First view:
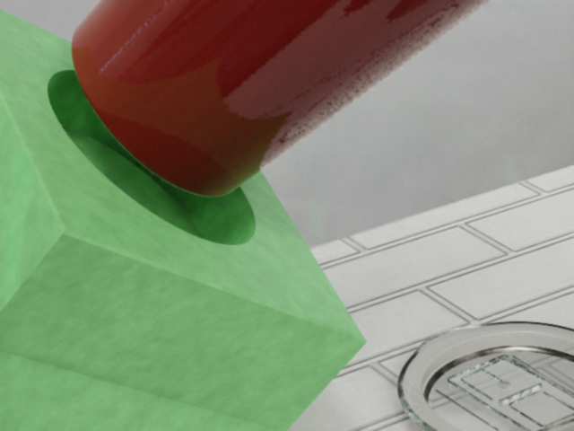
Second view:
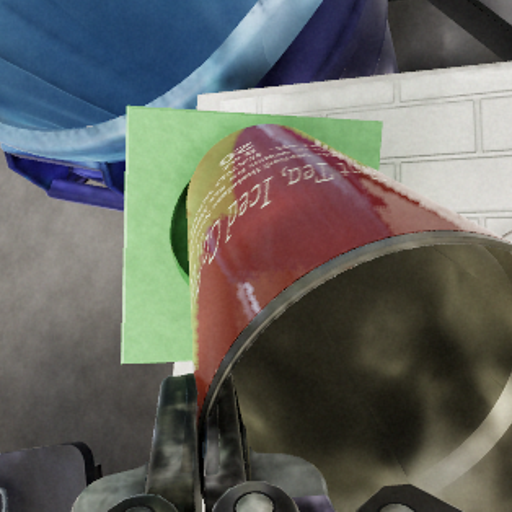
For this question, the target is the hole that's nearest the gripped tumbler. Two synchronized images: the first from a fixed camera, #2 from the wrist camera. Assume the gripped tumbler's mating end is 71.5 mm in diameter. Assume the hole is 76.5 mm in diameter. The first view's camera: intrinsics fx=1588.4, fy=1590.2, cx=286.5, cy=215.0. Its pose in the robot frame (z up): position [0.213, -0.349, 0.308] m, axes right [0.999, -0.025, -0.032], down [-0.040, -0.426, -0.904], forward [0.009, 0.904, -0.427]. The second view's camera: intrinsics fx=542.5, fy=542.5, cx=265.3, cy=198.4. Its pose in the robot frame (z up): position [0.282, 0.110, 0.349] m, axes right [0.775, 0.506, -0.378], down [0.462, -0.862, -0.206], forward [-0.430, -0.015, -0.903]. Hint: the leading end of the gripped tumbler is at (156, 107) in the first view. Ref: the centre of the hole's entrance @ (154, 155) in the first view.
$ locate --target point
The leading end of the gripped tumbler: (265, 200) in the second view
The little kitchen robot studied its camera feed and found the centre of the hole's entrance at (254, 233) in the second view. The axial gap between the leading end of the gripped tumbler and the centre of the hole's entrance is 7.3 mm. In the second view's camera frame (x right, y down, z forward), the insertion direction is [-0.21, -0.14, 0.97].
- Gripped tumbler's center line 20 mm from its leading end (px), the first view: (200, 67)
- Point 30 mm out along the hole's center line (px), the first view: (214, 80)
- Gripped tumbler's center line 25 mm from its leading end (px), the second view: (278, 221)
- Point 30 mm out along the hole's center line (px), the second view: (268, 247)
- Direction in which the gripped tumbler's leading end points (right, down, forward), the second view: [-0.21, -0.33, 0.92]
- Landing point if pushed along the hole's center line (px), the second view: (261, 197)
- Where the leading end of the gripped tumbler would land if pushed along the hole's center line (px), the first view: (142, 125)
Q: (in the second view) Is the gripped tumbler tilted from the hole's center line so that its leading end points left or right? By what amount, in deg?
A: 1° left
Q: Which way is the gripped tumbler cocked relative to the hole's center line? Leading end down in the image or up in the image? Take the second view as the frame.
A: Up
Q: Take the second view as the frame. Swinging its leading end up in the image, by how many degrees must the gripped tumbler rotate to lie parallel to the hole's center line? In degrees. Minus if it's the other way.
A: -11
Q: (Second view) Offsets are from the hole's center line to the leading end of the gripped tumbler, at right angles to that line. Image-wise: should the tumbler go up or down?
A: Down
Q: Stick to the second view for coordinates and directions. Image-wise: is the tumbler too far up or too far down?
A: Too far up
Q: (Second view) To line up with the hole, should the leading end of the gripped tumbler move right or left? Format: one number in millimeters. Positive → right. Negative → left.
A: -3.4
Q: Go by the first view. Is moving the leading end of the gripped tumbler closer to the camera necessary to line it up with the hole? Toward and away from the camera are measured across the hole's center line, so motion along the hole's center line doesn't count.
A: Yes
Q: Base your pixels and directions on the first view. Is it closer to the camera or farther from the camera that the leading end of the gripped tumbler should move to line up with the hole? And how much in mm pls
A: 14.2 mm closer
